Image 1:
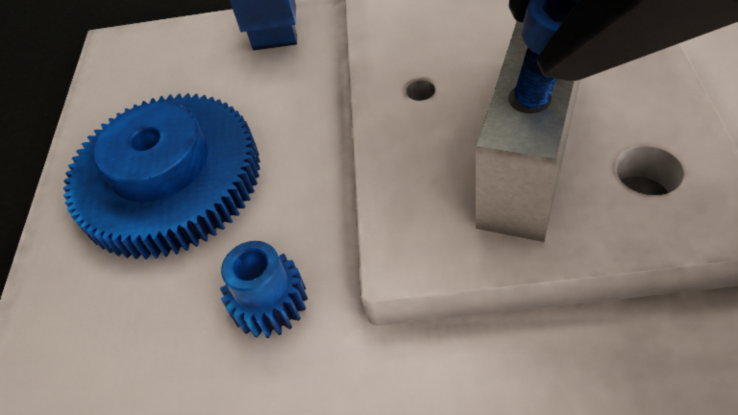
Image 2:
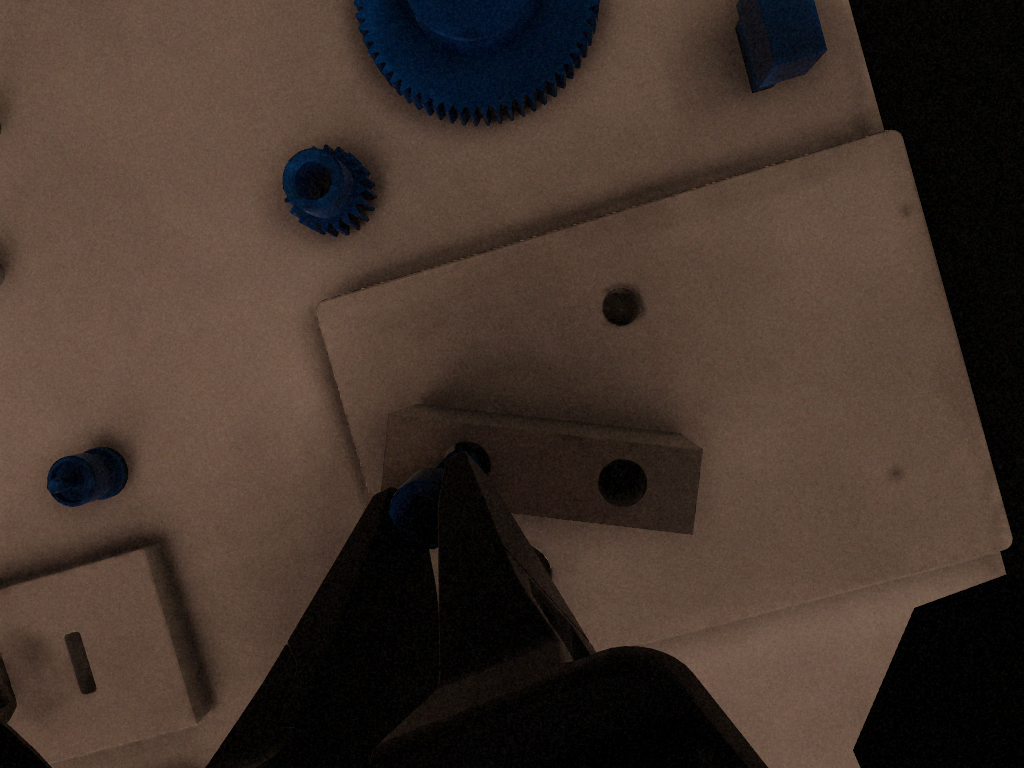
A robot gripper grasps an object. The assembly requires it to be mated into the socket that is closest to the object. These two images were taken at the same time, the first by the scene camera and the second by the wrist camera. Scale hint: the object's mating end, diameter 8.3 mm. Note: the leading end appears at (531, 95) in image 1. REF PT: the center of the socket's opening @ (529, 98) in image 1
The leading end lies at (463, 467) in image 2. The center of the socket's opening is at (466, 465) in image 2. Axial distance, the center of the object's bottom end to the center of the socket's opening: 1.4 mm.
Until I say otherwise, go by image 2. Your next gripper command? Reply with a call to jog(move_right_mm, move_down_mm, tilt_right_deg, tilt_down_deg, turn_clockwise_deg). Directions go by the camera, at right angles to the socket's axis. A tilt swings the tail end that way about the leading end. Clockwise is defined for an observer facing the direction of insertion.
jog(0.6, -0.3, 7, -9, 0)
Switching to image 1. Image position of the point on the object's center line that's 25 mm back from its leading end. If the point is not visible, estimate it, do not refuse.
(557, 19)
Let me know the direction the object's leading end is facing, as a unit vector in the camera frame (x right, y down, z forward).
[0.01, 0.47, 0.88]
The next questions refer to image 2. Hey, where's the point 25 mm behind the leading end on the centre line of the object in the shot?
(428, 509)
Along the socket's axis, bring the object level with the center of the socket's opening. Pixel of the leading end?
(463, 466)
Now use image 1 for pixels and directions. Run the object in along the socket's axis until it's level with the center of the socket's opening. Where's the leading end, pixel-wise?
(530, 100)
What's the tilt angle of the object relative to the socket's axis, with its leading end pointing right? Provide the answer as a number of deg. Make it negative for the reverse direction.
-9
